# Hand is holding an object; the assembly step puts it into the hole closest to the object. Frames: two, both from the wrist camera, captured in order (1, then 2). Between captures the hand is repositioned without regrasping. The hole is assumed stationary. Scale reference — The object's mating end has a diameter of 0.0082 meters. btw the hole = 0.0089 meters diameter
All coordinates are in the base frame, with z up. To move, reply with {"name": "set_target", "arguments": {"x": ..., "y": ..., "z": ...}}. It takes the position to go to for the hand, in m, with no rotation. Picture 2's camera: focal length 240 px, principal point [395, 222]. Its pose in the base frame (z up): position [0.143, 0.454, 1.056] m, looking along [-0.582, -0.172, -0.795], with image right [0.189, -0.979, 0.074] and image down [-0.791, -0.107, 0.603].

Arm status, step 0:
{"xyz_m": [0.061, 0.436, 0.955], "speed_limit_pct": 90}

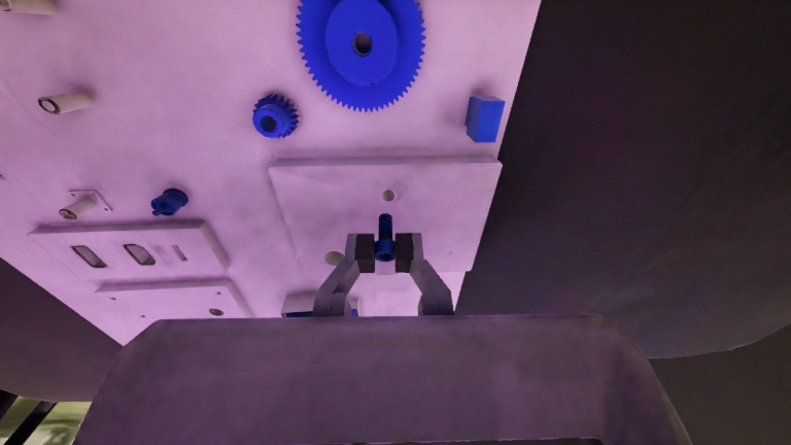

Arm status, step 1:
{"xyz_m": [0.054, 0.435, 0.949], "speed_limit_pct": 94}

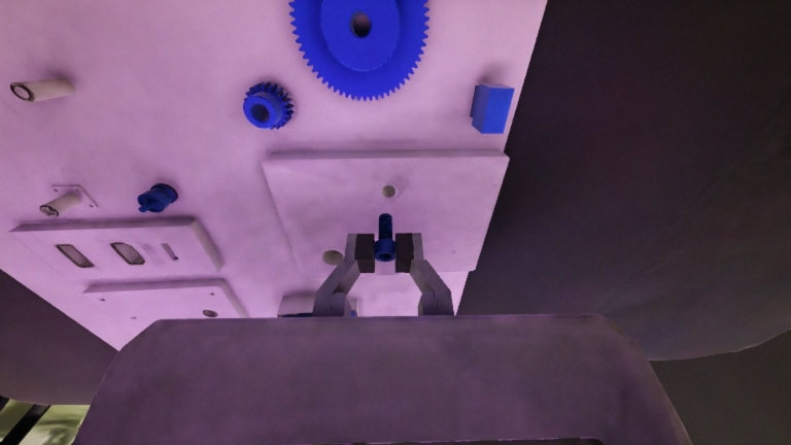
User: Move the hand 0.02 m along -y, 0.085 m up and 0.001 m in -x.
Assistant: {"name": "set_target", "arguments": {"x": 0.053, "y": 0.415, "z": 1.034}}
